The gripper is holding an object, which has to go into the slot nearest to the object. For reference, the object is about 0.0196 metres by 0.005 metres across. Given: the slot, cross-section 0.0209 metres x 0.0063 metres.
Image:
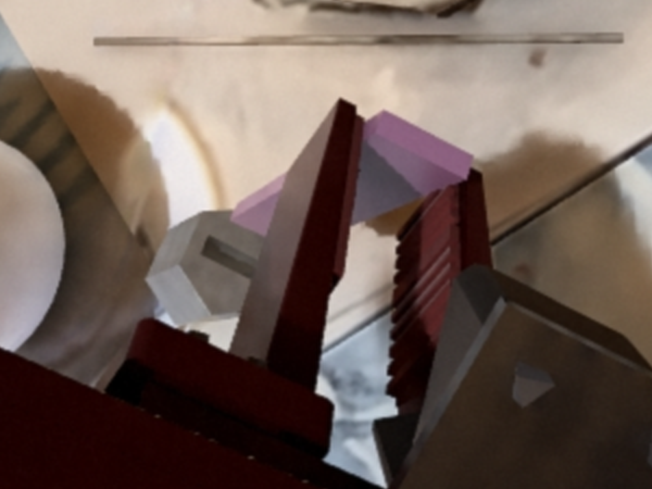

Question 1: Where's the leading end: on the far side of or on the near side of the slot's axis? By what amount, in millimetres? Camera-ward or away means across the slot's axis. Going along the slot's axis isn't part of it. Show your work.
Leading end at (265, 226), slot at (234, 260)
Gap along the axis ≈ 30.8 mm
Pushed straight in, it lands at (226, 243)
Its miss has a component of 2.1 px to the near side
Scale that way ≈ 3.19 px/mm
Offset = 2.1 / 3.19 = 0.7 mm
So: 0.7 mm to the near side

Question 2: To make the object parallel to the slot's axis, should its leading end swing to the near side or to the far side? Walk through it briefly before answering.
Leading end at (265, 226)
50 mm back along its center line: (328, 194)
If it were straight, that would be at (346, 191)
The difference has a component of 17.8 px to the near side
At about 3.84 px/mm, that's 17.8 / 3.84 = 4.6 mm
Its back end leans asin(4.6 / 50) = 5° that way, so its leading end points to the far side
So: near side

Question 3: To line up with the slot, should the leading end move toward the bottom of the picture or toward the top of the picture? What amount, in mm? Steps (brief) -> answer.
Leading end at (265, 226), slot at (234, 260)
Gap along the axis ≈ 30.8 mm
Pushed straight in, it lands at (226, 243)
Its miss has a component of 18.2 px toward the top of the picture
Scale that way ≈ 3.4 px/mm
Offset = 18.2 / 3.4 = 5.4 mm
So: 5.4 mm down

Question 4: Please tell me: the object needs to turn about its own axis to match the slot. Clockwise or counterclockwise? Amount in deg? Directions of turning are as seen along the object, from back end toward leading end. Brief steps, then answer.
Across its leading end, its midline runs from (233, 211) to (296, 241)
Matched to the slot, that would run from (233, 211) to (296, 242)
So it's rolled about 1° counterclockwise
So: 1° clockwise
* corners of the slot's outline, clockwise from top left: (208, 234), (268, 265), (260, 285), (199, 254)
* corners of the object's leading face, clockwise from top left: (236, 203), (300, 233), (293, 250), (229, 220)
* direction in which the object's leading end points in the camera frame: [-0.38, 0.33, 0.87]
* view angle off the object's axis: 19°
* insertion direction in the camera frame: [-0.46, 0.34, 0.82]
